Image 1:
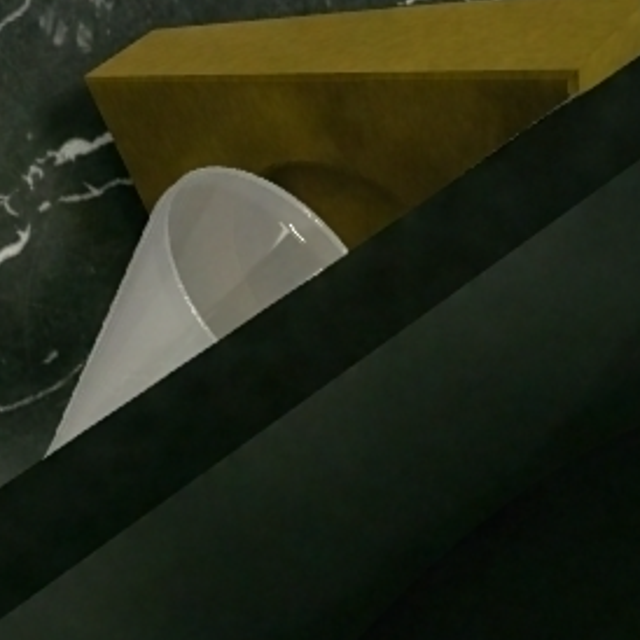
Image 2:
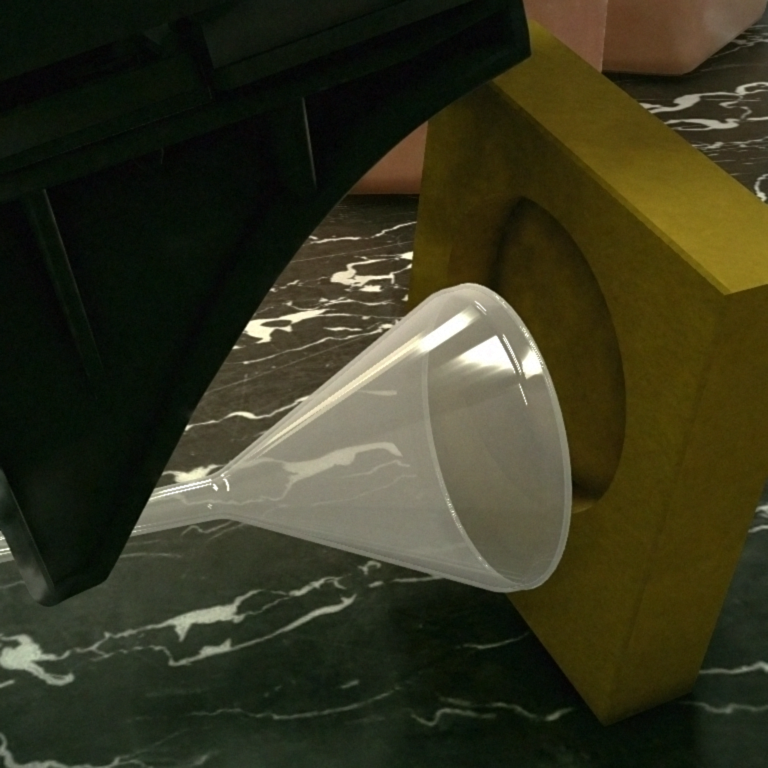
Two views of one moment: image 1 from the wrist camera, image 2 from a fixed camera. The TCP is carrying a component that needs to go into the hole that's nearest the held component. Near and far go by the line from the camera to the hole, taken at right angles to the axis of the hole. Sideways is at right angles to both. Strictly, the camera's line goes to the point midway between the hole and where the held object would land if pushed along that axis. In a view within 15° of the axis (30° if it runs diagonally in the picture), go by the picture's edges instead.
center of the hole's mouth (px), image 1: [353, 303]
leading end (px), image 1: [267, 299]
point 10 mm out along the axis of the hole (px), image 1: [321, 336]
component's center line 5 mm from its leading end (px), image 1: [251, 313]
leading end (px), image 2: [492, 436]
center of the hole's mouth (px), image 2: [527, 355]
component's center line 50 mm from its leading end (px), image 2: [247, 490]
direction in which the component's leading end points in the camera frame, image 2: [0.91, -0.18, 0.36]
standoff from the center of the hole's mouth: 5 mm
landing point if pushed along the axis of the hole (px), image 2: [514, 430]
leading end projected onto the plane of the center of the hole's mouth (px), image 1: [283, 285]

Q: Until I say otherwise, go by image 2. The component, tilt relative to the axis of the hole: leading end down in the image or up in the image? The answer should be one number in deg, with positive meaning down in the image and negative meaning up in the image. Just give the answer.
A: 3

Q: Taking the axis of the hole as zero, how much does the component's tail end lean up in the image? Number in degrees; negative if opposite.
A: 3

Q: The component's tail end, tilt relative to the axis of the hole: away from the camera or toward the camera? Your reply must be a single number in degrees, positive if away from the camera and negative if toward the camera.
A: 2

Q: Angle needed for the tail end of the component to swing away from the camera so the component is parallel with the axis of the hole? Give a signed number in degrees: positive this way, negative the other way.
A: -2

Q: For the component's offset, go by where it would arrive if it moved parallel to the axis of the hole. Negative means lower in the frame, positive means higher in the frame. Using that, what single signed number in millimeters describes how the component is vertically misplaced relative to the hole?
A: -13 mm

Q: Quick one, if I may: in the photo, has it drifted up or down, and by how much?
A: Down, 13 mm

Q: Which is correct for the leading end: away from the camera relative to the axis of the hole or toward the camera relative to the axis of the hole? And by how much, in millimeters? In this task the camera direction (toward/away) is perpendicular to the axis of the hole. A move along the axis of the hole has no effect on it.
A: away, 13 mm

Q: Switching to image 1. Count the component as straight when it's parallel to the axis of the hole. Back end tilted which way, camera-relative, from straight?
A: Toward the camera.

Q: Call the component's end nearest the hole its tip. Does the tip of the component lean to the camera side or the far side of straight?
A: It leans to the far side, by 3°.

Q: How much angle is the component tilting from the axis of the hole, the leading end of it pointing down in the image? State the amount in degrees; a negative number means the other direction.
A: 2
